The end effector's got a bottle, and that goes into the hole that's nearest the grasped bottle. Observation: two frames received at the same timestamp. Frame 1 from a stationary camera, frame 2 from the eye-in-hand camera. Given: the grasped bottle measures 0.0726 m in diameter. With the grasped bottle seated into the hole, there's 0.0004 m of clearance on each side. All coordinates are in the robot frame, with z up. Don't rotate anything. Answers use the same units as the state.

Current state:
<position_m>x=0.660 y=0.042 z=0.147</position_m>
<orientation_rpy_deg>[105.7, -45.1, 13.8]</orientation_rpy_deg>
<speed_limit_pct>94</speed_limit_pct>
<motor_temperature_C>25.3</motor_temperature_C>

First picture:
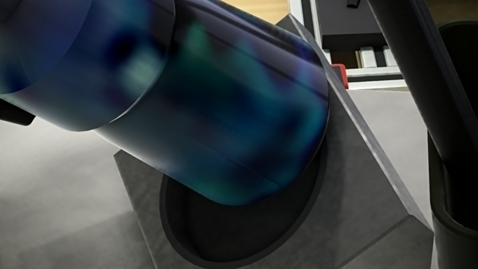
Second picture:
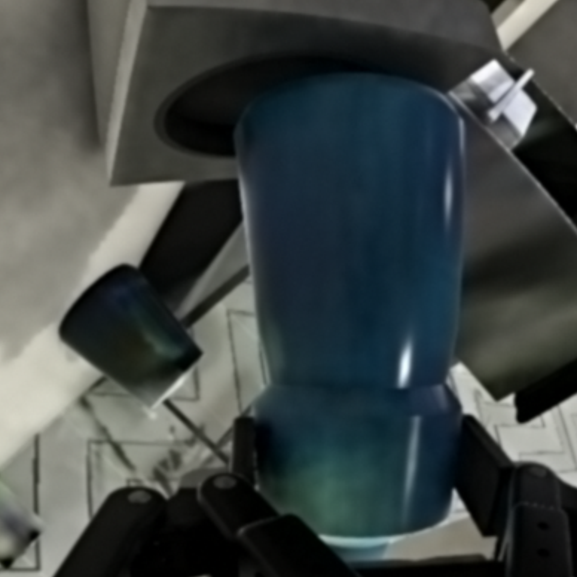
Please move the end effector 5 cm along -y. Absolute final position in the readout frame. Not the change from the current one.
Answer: x=0.660 y=-0.008 z=0.147
